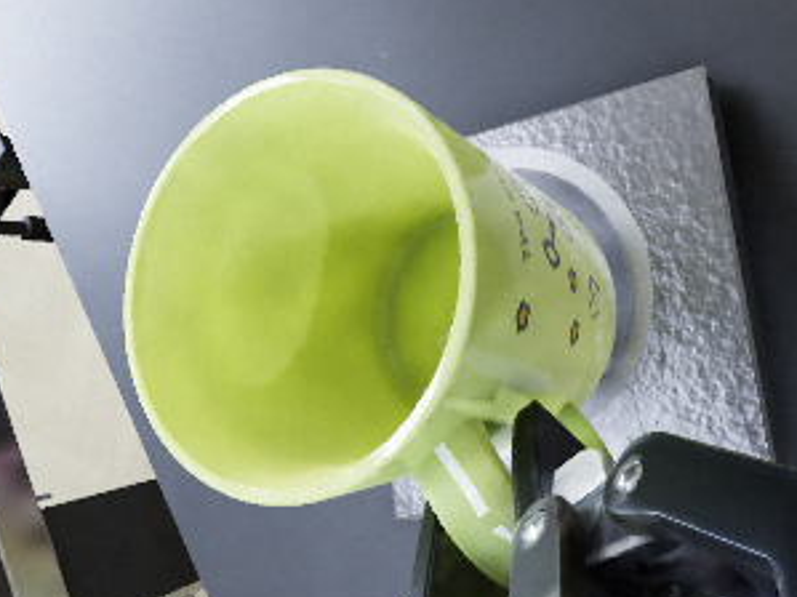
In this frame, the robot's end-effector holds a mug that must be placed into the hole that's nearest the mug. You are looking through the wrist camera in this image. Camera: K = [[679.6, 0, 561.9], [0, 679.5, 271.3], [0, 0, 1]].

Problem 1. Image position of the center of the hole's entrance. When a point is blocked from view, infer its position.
[510, 294]
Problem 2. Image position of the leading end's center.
[494, 316]
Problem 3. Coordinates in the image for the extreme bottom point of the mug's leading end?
[491, 448]
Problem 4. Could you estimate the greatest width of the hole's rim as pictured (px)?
253 px
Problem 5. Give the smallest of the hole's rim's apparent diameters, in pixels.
225 px
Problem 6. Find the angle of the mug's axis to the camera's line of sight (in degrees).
26.5 deg
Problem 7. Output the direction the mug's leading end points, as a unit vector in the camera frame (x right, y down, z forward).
[0.35, 0.14, 0.93]
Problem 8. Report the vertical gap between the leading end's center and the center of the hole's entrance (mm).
7.6 mm
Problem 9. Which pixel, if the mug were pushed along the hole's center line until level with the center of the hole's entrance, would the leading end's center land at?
[505, 315]
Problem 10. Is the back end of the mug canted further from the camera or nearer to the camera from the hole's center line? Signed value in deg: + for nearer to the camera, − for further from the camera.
2.5
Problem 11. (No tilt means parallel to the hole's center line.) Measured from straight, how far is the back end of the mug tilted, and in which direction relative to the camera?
2.5°, toward the camera
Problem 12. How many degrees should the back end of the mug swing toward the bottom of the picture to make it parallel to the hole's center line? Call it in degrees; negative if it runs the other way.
6.3
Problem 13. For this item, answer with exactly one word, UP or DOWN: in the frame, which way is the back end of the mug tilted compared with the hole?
UP
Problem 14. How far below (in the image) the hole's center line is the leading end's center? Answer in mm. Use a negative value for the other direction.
7.2
